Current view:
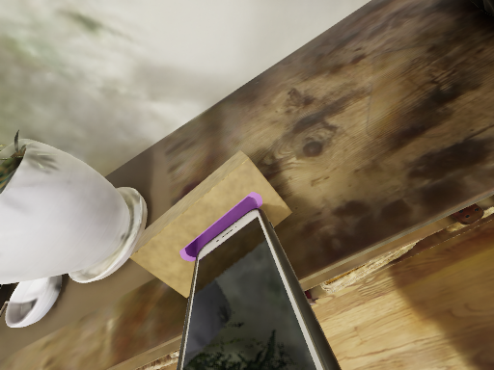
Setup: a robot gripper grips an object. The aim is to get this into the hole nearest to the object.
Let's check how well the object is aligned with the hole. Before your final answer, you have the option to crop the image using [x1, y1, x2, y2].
[130, 130, 370, 370]
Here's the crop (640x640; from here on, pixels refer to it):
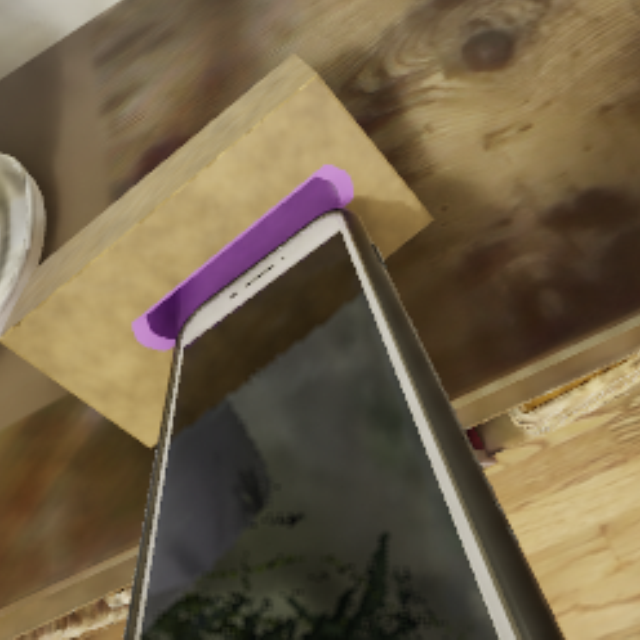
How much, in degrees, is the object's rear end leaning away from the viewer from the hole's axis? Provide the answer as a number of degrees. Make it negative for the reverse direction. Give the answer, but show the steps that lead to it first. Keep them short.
Leading end at [266, 266]
50 mm back along its center line: [275, 369]
If it were straight, that would be at [291, 368]
The difference has a component of 3.3 px toward the viewer
At about 3.26 px/mm, that's 3.3 / 3.26 = 1.0 mm
Its rear end leans asin(1.0 / 50) = 1° that way, so its leading end points away from the viewer
Final answer: -1
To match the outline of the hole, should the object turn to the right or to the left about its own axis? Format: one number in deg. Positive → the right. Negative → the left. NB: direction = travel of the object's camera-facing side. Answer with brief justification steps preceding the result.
Across its leading end, its midline runs from [200, 315] to [333, 215]
Matched to the hole, that would run from [201, 316] to [333, 214]
So it's rolled about 1° to the right
Final answer: -1
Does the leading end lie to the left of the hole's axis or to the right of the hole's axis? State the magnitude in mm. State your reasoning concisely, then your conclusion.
Leading end at [266, 266], hole at [243, 260]
Gap along the axis ≈ 1.9 mm
Pushed straight in, it lands at [265, 263]
Its miss has a component of 20.6 px to the right
Scale that way ≈ 3.03 px/mm
Offset = 20.6 / 3.03 = 6.8 mm
Final answer: Right, 6.8 mm
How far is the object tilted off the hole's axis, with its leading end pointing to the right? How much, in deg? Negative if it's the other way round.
+4
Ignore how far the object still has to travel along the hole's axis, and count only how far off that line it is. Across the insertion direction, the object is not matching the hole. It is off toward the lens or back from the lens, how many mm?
Back from the lens, 3.0 mm.
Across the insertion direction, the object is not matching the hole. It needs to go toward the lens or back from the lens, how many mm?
Toward the lens, 3.0 mm.
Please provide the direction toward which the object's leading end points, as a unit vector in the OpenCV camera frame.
[-0.12, -0.30, 0.94]
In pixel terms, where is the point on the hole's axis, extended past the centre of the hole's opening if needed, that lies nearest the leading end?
[244, 263]
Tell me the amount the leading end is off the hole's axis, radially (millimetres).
7.4 mm
